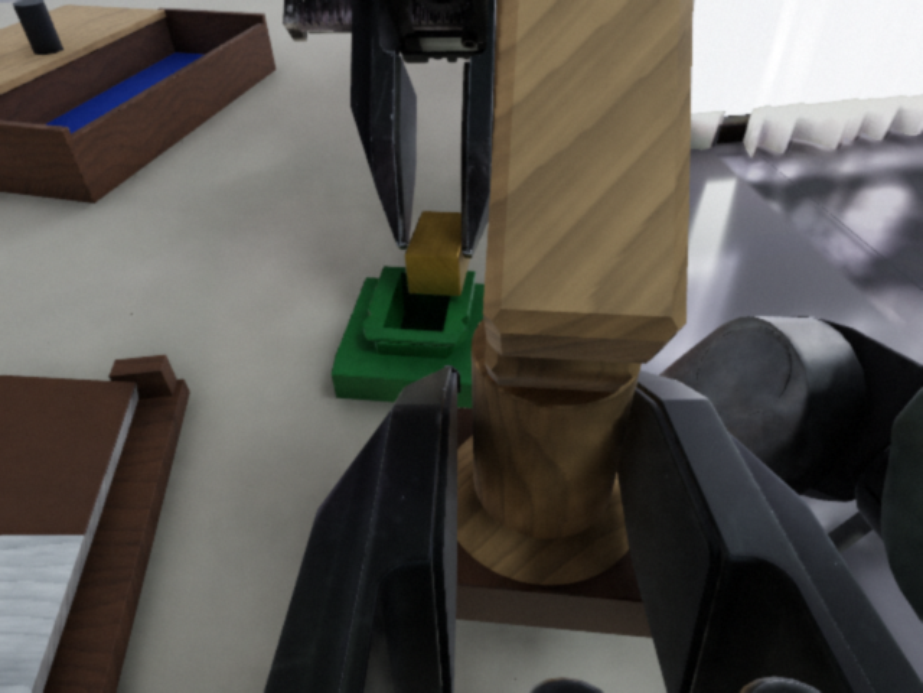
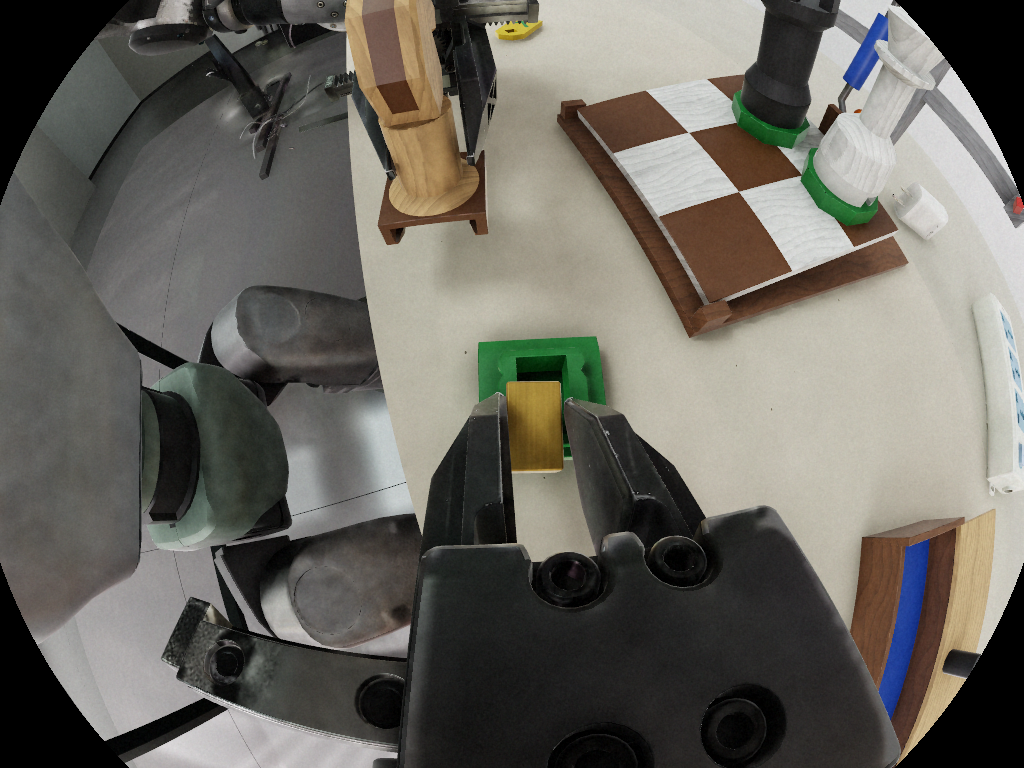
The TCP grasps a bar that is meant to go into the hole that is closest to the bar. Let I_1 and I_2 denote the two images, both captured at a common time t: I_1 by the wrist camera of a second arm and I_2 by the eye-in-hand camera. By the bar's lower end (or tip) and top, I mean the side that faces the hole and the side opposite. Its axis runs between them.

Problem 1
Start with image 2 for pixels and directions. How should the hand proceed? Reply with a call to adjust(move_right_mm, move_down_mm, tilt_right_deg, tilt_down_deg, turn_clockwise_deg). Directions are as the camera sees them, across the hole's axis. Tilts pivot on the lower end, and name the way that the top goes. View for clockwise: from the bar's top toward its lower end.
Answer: adjust(4.2, -12.9, -2, -1, -2)
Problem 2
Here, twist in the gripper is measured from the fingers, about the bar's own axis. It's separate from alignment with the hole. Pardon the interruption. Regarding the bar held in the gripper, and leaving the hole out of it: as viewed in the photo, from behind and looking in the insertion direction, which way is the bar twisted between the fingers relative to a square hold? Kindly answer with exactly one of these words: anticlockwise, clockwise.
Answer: clockwise
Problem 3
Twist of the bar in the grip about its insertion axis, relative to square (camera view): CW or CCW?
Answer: CW
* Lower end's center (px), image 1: (441, 271)
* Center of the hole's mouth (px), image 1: (420, 300)
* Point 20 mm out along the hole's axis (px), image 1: (416, 243)
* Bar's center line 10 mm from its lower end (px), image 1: (439, 244)
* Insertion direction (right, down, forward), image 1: [0.02, 0.75, 0.67]
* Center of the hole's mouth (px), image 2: (544, 394)
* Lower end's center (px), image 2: (532, 432)
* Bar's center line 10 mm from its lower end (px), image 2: (533, 427)
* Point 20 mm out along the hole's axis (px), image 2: (547, 376)
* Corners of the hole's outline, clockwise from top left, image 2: (515, 357), (566, 354), (573, 434), (519, 437)
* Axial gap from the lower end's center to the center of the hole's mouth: 2 mm
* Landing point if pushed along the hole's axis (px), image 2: (532, 433)
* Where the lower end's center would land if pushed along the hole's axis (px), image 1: (442, 276)
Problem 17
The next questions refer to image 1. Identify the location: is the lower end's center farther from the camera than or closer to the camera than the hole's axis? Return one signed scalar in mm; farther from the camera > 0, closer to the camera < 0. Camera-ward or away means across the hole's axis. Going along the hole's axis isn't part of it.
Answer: 12
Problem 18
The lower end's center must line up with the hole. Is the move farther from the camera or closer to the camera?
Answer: Closer
